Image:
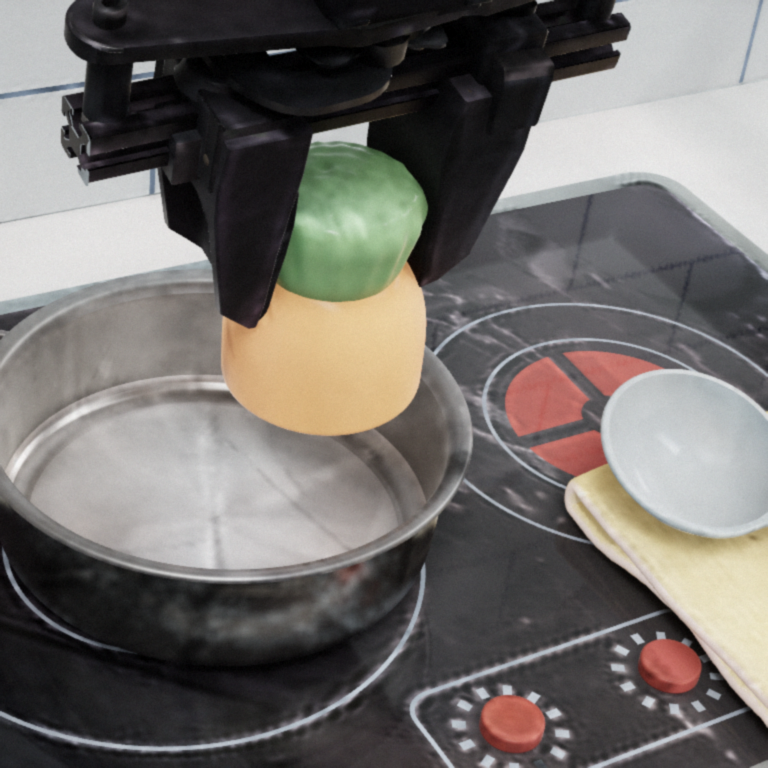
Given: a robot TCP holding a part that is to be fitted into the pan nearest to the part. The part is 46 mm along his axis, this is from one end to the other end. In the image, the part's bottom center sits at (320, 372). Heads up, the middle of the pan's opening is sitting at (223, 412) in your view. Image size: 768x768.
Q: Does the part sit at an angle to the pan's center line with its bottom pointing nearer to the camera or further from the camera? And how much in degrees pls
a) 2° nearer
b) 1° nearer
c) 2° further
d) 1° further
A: c

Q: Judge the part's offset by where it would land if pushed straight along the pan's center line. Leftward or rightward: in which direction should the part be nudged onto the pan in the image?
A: Leftward

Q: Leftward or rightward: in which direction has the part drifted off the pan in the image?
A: Rightward

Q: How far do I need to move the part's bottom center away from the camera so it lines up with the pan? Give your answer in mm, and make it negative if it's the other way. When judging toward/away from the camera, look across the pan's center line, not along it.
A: 3.3

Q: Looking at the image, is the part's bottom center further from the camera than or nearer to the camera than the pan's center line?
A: nearer

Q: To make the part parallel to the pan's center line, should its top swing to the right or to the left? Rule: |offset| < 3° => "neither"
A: neither

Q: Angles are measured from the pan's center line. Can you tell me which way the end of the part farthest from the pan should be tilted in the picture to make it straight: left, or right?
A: Right

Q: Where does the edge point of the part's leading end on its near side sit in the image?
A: (316, 437)

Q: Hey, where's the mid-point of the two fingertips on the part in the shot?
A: (316, 261)

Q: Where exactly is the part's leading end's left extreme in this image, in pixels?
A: (221, 364)

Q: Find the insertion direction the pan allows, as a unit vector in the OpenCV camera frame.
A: [-0.12, 0.80, 0.59]

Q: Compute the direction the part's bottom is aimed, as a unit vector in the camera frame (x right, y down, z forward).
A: [-0.08, 0.77, 0.63]

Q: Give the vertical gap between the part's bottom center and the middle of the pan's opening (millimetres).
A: 14.4

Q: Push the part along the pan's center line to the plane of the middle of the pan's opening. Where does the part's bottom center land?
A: (313, 432)

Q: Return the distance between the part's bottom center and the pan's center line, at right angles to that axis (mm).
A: 18.1
